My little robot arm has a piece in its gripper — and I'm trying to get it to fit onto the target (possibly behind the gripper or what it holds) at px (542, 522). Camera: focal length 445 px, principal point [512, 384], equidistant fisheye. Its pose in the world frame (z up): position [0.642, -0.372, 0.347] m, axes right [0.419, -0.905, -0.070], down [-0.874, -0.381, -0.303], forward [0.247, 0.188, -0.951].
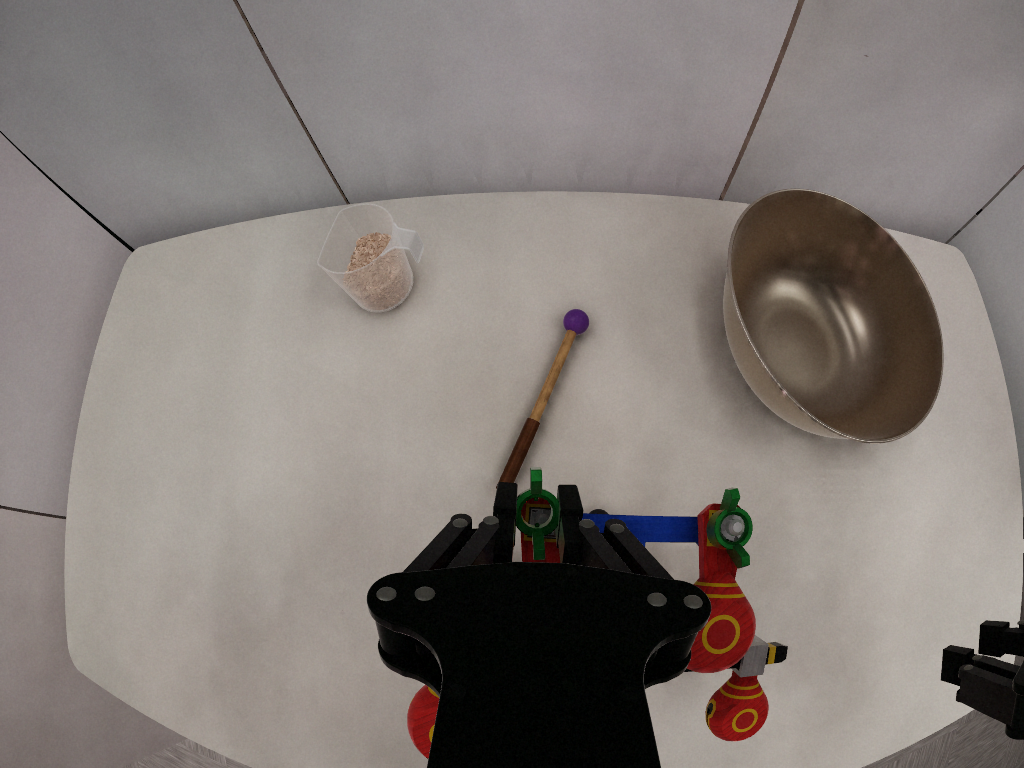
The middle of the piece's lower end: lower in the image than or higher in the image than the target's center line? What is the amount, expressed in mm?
higher, 4.8 mm

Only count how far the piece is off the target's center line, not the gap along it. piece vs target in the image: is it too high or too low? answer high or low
high

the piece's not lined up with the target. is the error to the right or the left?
to the left

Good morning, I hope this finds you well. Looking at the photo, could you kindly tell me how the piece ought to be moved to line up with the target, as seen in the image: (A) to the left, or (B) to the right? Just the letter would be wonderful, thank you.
B

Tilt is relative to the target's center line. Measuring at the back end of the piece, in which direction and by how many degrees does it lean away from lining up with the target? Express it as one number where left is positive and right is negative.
-3°

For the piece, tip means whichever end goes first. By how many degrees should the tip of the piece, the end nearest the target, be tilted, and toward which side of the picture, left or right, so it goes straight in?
3° to the right

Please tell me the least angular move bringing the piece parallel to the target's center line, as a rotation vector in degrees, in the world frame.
[-6, 5, 0]

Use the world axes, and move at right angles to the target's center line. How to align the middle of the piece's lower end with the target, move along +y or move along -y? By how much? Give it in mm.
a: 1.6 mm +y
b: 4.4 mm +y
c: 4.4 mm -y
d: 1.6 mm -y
c

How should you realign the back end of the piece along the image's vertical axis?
Tilt it up

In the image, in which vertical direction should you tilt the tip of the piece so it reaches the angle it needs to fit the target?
Down

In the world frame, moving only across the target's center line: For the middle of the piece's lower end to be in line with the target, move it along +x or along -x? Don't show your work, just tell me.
-x

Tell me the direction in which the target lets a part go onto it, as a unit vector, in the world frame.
[0.00, 0.00, -1.00]

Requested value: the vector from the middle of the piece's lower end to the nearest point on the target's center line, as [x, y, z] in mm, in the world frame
[-3.2, -4.4, 0.0]
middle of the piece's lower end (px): [535, 510]
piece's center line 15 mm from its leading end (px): [537, 514]
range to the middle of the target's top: 17.6 cm

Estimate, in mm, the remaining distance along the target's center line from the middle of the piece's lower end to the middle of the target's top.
Hard to tell when looking along the axis: about 0 to 13 mm. A side view would help.
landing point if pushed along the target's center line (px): [536, 510]
